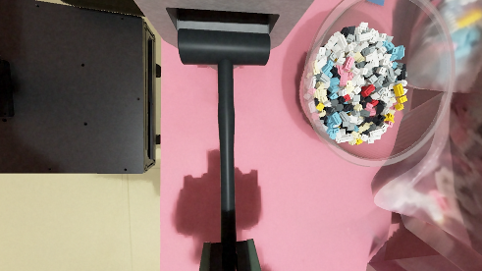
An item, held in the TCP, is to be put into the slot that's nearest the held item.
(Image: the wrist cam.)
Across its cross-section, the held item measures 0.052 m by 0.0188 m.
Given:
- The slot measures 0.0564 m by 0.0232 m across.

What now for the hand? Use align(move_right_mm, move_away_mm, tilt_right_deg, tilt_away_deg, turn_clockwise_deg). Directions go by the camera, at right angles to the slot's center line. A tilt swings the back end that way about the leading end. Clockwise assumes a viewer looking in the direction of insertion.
align(-0.1, -7.1, 0, -1, -1)
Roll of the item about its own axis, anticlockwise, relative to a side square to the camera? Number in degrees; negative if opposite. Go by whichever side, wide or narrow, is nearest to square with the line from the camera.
-2
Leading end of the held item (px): (224, 32)
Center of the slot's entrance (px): (224, 24)
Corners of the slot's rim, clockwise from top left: (164, 7), (281, 13), (268, 36), (177, 32)
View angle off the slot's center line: 62°
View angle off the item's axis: 64°
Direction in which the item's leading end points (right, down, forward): [-0.01, -0.99, -0.14]
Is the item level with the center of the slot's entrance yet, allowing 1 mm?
Yes
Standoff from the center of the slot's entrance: 1 mm
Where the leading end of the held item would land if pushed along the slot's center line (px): (224, 30)
